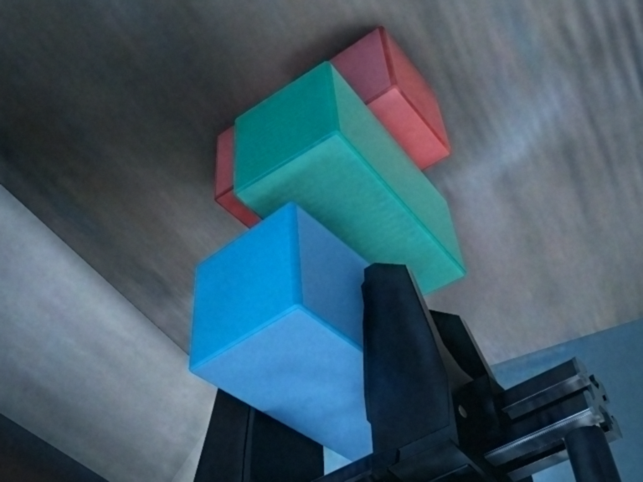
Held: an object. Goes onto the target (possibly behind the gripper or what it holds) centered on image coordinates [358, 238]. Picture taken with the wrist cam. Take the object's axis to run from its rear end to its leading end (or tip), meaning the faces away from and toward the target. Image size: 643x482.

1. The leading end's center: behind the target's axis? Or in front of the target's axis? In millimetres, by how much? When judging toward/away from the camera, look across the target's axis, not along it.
Behind, 2.5 mm
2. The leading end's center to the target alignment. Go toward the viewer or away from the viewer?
Toward
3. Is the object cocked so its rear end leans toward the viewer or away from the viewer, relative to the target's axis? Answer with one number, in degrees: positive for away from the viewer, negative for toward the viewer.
-0.7
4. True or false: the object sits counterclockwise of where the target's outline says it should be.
True.
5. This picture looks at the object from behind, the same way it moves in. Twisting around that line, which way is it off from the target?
Counterclockwise.
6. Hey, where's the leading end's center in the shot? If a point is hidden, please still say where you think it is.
x=333, y=300
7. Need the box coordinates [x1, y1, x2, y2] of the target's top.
[229, 128, 470, 322]
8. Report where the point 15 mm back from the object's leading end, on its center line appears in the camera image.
x=338, y=352
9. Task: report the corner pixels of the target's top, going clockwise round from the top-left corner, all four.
x=229, y=193, x=338, y=128, x=470, y=276, x=373, y=322
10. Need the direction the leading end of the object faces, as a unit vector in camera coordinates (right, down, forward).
[-0.06, -0.71, 0.71]
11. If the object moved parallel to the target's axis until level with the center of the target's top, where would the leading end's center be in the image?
x=328, y=248
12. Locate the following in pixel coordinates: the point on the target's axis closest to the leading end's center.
x=365, y=289
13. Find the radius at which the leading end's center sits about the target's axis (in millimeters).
8.0 mm
